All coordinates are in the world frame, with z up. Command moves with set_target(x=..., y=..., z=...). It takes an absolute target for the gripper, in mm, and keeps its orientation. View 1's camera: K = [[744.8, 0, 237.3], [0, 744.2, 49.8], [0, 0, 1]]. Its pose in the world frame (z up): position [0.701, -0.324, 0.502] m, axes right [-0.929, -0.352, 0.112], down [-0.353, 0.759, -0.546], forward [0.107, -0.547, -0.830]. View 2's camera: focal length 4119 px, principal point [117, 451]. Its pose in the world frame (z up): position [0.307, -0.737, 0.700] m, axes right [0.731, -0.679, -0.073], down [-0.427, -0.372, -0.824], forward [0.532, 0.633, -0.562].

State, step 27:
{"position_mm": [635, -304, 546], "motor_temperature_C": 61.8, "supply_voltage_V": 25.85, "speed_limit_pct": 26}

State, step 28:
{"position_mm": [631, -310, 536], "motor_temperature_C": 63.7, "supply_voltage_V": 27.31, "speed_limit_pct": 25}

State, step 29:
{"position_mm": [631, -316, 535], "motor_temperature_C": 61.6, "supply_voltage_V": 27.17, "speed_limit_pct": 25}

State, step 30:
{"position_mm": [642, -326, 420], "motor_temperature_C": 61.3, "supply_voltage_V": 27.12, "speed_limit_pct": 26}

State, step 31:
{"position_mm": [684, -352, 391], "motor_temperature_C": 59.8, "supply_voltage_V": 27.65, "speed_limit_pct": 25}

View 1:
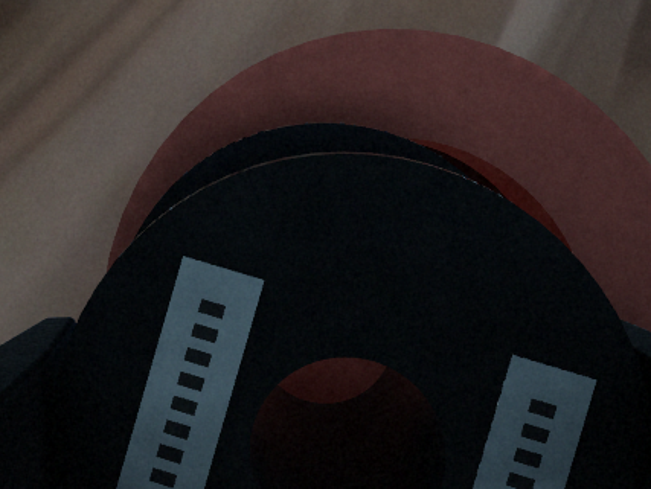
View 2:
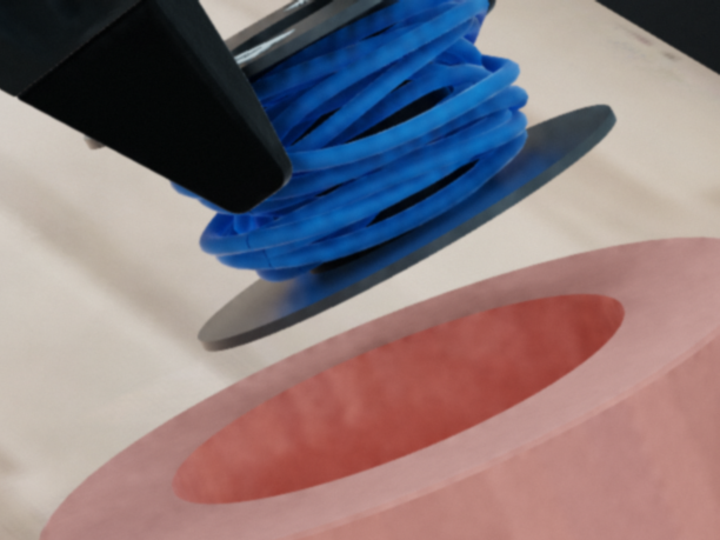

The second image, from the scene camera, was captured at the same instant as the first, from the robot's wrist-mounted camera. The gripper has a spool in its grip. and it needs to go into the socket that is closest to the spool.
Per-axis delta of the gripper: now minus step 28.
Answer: [53, -42, -145]
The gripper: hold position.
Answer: set_target(x=684, y=-352, z=391)
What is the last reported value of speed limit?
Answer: 25%
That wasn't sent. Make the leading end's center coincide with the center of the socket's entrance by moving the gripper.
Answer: set_target(x=668, y=-364, z=374)
